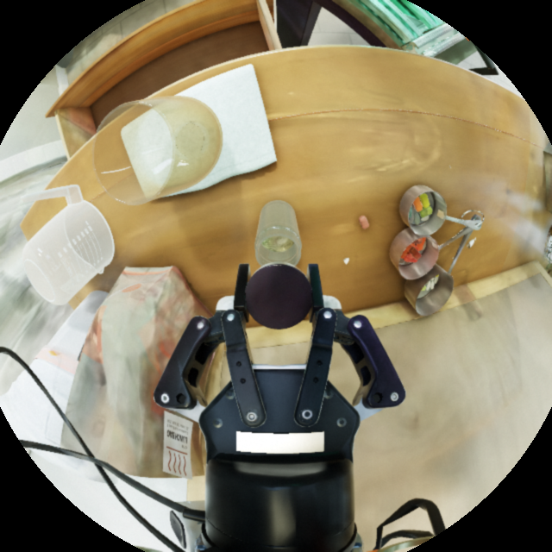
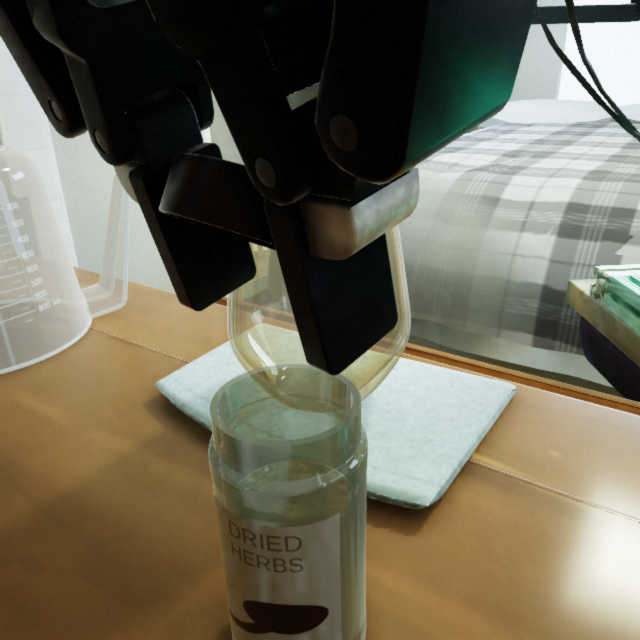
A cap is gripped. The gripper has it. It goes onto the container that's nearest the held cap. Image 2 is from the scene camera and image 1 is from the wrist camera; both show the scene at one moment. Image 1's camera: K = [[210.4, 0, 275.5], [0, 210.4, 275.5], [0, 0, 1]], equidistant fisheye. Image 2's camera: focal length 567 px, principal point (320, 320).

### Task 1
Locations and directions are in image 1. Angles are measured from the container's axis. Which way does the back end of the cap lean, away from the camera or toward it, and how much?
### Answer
Toward the camera, 27.2 degrees.
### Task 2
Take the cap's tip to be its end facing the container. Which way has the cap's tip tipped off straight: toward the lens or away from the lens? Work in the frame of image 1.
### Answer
Away from the lens, by 27.2°.
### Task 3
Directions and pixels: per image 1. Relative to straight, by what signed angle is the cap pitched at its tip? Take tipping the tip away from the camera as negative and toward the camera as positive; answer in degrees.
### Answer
-27.2°
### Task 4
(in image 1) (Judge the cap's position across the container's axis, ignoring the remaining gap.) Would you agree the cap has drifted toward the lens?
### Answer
No
